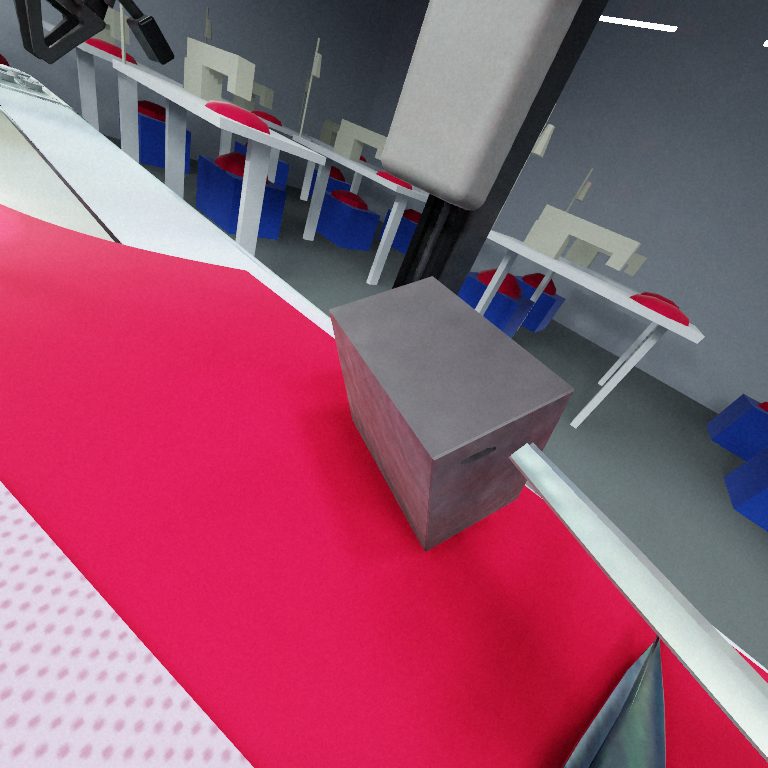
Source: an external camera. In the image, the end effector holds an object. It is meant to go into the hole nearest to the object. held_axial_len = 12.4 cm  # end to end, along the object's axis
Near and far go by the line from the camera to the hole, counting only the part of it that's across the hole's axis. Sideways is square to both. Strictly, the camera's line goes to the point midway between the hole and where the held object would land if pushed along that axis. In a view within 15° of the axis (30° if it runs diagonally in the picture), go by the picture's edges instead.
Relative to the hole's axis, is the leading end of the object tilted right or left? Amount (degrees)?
0 deg
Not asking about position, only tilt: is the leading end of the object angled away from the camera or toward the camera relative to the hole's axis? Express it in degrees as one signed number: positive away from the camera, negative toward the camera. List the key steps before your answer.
If it were straight, the object would be seen about 72° from end-on
It's seen about 88° from end-on
Its rear end leans 88 - 72 = 16° away from the camera, so its leading end points toward the camera
Answer: -16
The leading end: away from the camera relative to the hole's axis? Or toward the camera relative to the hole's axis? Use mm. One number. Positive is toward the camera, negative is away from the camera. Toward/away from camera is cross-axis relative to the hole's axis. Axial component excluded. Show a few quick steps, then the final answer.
Leading end at (519, 448), hole at (478, 455)
Gap along the axis ≈ 6.0 mm
Pushed straight in, it lands at (500, 427)
Its miss has a component of 8.2 px toward the camera
Scale that way ≈ 1.7 px/mm
Offset = 8.2 / 1.7 = 4.8 mm
Answer: 4.8
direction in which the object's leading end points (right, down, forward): [-0.56, -0.72, 0.41]
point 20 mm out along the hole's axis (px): (543, 535)
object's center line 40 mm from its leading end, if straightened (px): (737, 682)
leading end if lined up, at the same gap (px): (495, 476)
